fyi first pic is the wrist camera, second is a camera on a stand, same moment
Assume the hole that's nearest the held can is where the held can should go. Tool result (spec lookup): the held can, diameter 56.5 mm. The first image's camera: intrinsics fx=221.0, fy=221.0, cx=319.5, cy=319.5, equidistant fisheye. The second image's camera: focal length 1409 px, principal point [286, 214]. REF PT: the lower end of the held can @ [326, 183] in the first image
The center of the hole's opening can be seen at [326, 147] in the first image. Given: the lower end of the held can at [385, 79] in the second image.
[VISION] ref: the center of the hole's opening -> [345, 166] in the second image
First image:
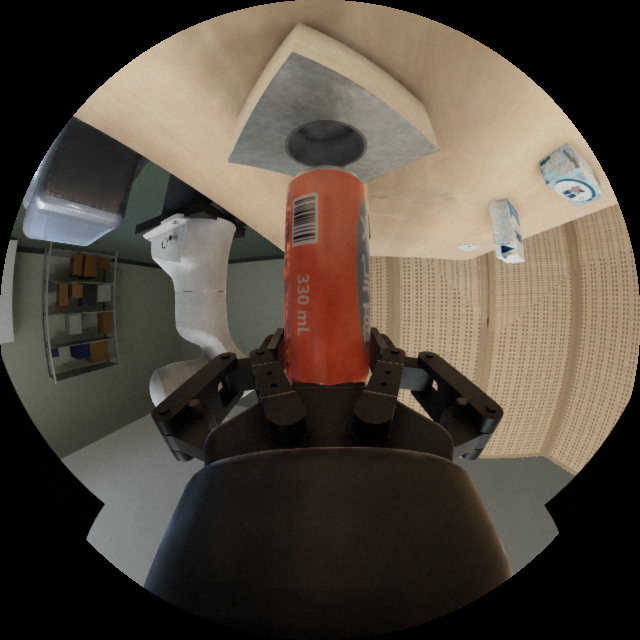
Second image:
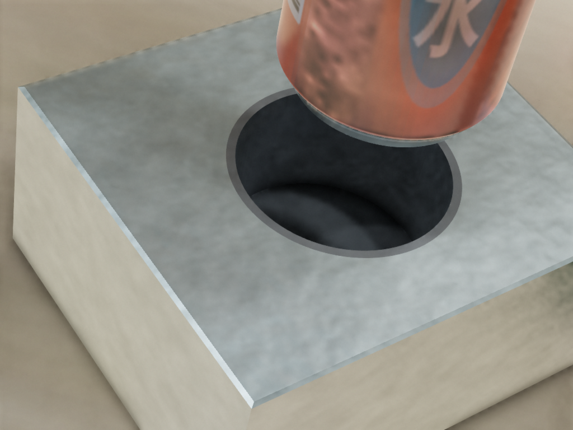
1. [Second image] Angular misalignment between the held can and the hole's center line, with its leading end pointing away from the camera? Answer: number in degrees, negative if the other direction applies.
0

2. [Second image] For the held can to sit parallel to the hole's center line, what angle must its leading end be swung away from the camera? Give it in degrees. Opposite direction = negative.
0

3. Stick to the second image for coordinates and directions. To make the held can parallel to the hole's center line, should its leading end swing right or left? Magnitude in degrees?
left, 1°
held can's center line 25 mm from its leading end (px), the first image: [326, 212]
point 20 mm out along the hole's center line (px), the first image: [326, 166]
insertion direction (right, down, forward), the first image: [-0.01, -1.00, -0.07]
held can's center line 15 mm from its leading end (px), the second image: [397, 32]
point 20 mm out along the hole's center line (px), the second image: [360, 111]
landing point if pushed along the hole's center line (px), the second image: [358, 173]
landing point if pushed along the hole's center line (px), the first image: [325, 150]

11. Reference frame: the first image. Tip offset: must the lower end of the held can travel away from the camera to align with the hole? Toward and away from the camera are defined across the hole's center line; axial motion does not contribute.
no

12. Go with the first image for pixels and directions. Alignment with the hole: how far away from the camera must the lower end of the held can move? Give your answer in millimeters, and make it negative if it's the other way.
-4
